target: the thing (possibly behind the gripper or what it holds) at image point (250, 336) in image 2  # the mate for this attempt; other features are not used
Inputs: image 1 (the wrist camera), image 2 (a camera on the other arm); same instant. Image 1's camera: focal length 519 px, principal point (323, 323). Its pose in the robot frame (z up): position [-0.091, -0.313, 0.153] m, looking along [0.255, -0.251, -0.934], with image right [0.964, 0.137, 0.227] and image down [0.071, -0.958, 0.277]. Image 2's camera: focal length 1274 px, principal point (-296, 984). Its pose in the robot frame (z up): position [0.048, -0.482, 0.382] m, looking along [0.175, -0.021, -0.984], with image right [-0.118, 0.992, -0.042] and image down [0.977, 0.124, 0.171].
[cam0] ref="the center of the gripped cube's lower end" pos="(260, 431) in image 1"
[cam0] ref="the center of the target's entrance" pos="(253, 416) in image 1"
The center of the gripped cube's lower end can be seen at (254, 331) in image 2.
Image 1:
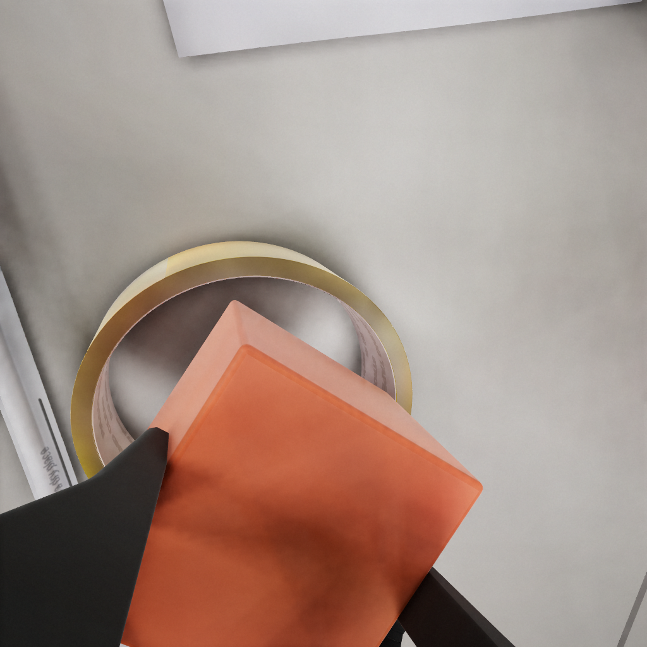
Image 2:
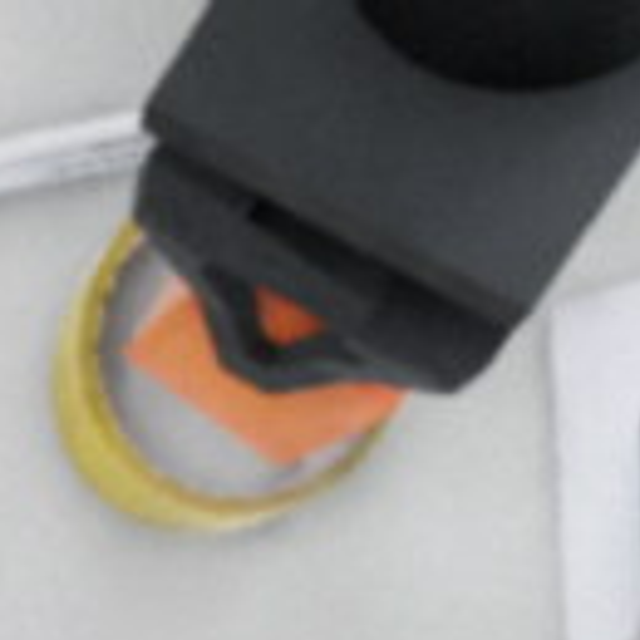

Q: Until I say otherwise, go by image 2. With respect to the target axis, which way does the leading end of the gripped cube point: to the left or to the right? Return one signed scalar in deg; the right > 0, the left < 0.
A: -6
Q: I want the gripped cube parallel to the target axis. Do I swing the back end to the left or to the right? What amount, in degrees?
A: Left, 6°
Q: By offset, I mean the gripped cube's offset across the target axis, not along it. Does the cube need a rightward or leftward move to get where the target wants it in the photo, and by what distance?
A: Rightward, 1.3 mm
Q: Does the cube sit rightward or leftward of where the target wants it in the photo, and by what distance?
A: Leftward, 1.3 mm
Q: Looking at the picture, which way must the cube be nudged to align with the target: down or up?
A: Up
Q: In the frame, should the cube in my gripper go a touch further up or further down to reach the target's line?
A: up
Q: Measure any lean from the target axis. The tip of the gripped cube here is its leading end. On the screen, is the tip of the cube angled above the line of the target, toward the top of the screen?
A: No
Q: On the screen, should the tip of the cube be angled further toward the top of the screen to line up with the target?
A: Yes
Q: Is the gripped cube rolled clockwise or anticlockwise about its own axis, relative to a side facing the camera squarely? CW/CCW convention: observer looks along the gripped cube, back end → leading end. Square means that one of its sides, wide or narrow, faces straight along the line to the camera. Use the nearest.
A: Anticlockwise
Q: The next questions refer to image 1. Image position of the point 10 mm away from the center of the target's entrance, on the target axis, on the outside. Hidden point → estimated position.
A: (258, 434)
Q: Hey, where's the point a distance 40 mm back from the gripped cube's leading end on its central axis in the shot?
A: (278, 519)
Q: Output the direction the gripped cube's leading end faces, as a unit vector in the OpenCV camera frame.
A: [-0.20, -0.18, 0.96]
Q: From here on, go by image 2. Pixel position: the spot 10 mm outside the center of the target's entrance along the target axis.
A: (265, 322)
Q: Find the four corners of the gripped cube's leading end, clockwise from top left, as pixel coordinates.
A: (231, 183), (389, 307), (276, 474), (118, 355)
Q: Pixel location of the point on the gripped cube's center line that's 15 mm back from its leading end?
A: (285, 308)
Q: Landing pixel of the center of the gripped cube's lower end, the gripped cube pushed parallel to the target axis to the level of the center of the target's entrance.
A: (244, 340)
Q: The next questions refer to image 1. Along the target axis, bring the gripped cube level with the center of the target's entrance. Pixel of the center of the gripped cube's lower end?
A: (257, 420)
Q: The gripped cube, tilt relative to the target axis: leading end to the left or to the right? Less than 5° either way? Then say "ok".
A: ok
